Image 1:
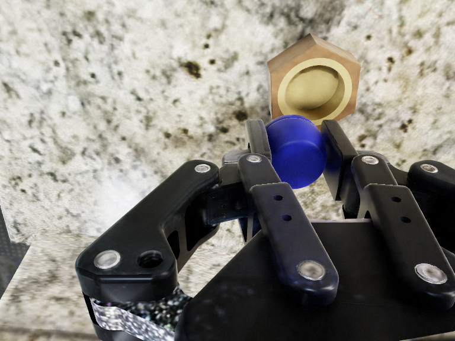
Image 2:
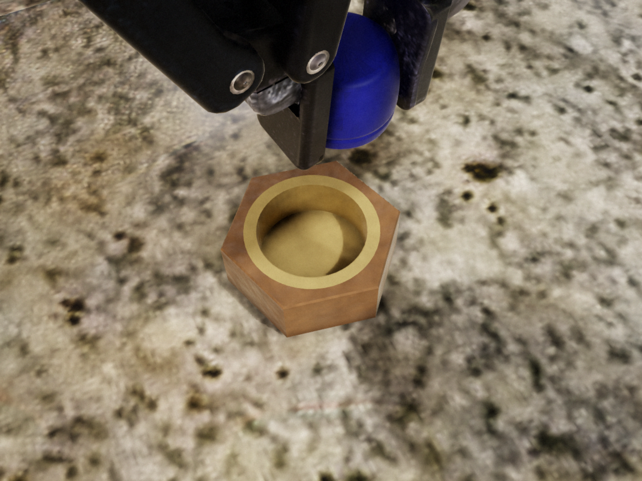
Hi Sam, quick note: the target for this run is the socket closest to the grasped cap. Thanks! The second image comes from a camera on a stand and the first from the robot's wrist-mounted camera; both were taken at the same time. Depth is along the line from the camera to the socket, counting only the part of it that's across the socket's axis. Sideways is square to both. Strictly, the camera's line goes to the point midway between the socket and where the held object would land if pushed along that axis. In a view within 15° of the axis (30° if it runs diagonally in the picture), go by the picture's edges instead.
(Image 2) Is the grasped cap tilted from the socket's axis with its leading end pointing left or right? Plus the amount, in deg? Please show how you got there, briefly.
Leading end at (337, 107)
20 mm back along its center line: (342, 55)
If it were straight, that would be at (338, 51)
The difference has a component of 4.0 px right
At about 4.02 px/mm, that's 4.0 / 4.02 = 1.0 mm
Its rear end leans asin(1.0 / 20) = 3° that way, so its leading end points left
=> 3 degrees left
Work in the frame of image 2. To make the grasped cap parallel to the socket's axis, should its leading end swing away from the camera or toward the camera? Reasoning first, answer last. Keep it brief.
If it were straight, the grasped cap would be seen about 43° from end-on
It's seen about 40° from end-on
Its rear end leans 43 - 40 = 3° toward the camera, so its leading end points away from the camera
=> Toward
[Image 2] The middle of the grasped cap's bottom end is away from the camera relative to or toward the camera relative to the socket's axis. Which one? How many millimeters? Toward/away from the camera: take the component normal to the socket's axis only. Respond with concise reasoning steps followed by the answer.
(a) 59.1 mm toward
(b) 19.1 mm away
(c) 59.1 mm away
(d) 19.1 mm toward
Image 2: leading end at (337, 107), socket at (311, 229)
Image 1: leading end at (288, 141), socket at (314, 94)
Let g be the gap along the axis, d the offset away from image 2's camera, and s the offset to the right in image 2
s ≈ 8.0 mm
In image 2 it looks 32.8 mm out along the axis: 0.56 g + 0.83 d - 0.03 s = 32.8
In image 1 it looks -20.7 mm across the axis (right is positive): -0.92 d - 0.39 s = -20.7
Solving: g = 30.7 mm, d = 19.1 mm
=> b
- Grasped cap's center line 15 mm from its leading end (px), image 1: (293, 156)
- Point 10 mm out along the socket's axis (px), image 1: (318, 102)
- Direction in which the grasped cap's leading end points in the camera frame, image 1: [-0.01, -0.55, 0.84]
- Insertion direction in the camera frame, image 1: [-0.01, -0.61, 0.79]
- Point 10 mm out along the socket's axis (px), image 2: (310, 209)
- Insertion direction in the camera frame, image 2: [0.02, 0.54, 0.84]
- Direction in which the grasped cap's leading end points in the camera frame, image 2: [-0.04, 0.49, 0.87]
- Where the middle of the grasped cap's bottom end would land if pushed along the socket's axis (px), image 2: (337, 177)
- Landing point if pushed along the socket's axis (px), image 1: (280, 111)
